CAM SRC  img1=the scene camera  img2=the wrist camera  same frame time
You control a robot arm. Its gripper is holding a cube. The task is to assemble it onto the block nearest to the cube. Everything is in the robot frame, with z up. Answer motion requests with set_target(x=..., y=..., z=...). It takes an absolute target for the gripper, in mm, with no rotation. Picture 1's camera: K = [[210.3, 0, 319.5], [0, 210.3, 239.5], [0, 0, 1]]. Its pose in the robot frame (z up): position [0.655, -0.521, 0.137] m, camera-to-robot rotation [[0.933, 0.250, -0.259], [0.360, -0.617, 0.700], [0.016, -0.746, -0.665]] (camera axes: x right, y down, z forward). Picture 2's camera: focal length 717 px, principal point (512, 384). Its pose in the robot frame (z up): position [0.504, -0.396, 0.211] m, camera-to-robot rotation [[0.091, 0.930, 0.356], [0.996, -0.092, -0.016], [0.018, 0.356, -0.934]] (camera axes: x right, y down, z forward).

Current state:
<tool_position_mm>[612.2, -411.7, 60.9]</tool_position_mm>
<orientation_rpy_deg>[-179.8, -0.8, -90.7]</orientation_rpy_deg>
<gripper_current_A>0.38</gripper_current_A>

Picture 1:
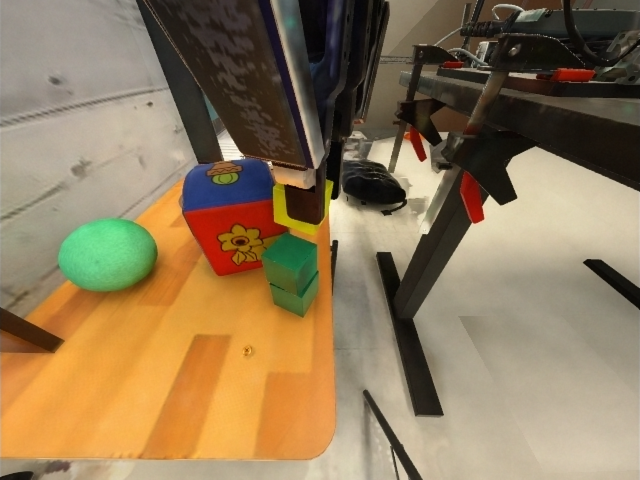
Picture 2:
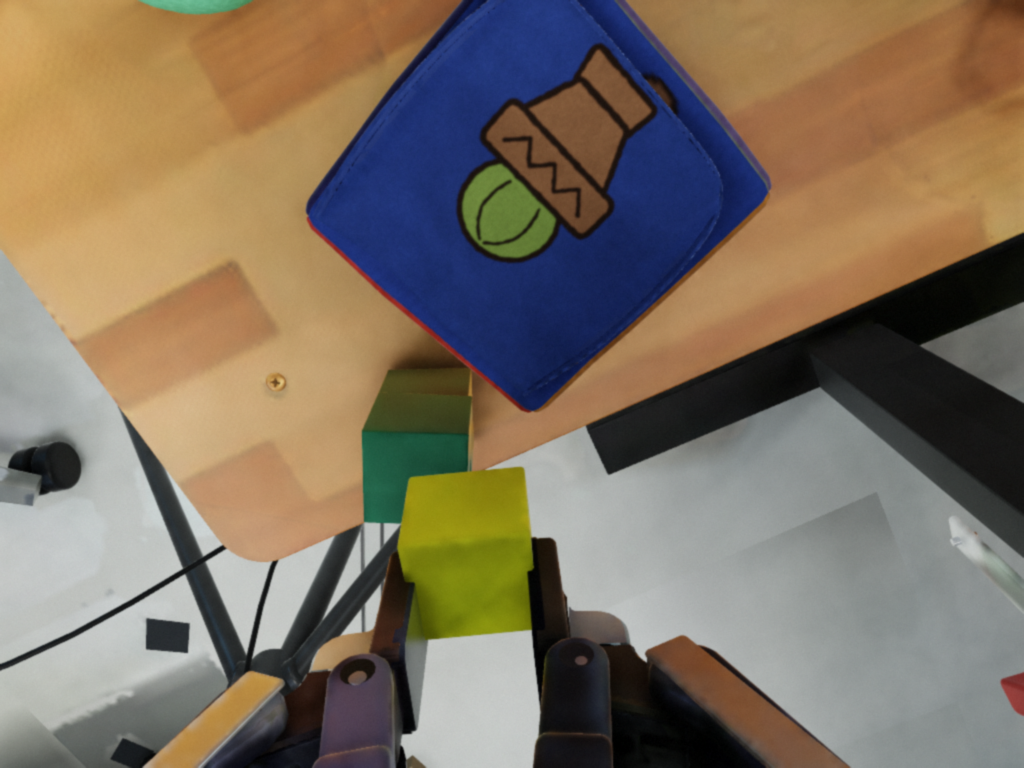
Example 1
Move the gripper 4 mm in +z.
set_target(x=612.2, y=-411.7, z=64.9)
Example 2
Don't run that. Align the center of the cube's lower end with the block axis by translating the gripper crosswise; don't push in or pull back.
set_target(x=609.2, y=-428.3, z=60.9)
